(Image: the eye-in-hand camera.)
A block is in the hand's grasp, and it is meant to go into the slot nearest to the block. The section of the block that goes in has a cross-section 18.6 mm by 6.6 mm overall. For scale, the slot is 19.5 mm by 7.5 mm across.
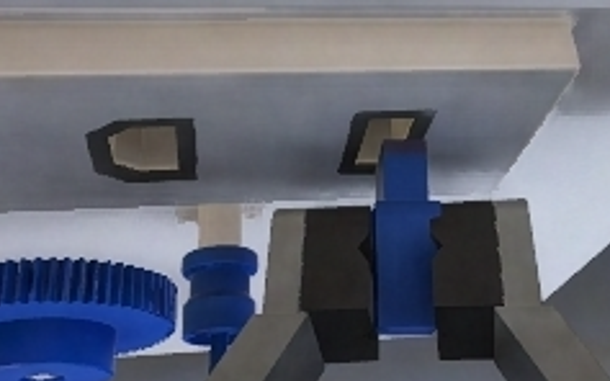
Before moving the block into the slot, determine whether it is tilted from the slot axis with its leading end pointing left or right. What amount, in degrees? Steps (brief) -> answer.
Leading end at (398, 157)
20 mm back along its center line: (403, 288)
If it were straight, that would be at (413, 285)
The difference has a component of 10.5 px left
At about 6.72 px/mm, that's 10.5 / 6.72 = 1.6 mm
Its back end leans asin(1.6 / 20) = 5° that way, so its leading end points right
So: Right, 5°

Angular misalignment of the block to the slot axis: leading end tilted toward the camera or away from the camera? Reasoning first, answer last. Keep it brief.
If it were straight, the block would be seen about 68° from end-on
It's seen about 73° from end-on
Its back end leans 73 - 68 = 5° away from the camera, so its leading end points toward the camera
So: Toward

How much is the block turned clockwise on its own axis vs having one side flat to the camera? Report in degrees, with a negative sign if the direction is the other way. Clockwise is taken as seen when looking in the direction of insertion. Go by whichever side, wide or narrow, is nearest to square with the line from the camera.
+6

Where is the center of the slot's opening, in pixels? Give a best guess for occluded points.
(383, 144)

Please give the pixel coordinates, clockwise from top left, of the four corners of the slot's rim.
(369, 118), (418, 117), (396, 167), (352, 168)

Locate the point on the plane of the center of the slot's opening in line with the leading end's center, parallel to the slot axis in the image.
(397, 148)

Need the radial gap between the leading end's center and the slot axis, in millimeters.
3.2 mm
